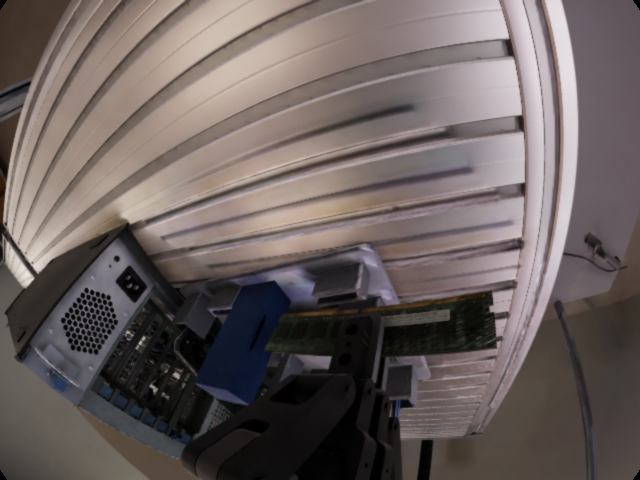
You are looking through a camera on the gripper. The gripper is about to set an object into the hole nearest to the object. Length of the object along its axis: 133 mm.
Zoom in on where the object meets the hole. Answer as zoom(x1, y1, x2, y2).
zoom(170, 200, 450, 480)
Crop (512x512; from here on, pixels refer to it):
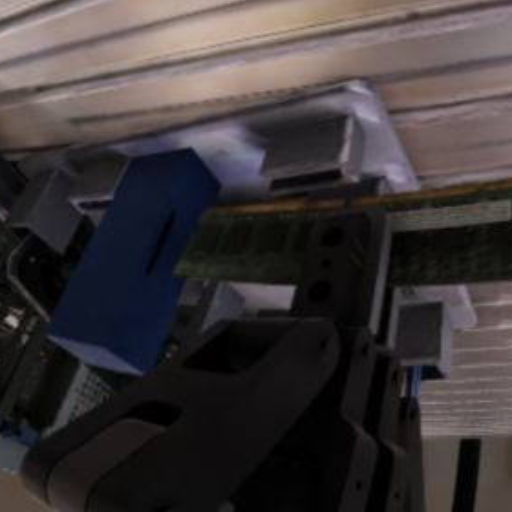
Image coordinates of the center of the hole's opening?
(161, 241)
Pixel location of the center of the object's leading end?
(189, 241)
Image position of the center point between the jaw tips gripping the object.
(359, 244)
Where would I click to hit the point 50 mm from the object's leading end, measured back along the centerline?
(305, 241)
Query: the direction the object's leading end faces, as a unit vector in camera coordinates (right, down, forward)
[-0.81, 0.21, 0.55]
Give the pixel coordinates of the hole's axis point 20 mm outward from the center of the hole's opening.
(202, 239)
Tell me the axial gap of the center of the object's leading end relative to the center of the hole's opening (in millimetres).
14.1 mm
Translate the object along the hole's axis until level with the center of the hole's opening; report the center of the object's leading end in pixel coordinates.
(161, 242)
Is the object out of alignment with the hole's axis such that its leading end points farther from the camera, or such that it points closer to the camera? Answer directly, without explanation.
Farther
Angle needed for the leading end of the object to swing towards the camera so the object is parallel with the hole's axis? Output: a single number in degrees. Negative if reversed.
+7
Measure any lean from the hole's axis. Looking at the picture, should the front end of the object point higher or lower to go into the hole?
lower
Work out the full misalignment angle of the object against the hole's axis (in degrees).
8 degrees
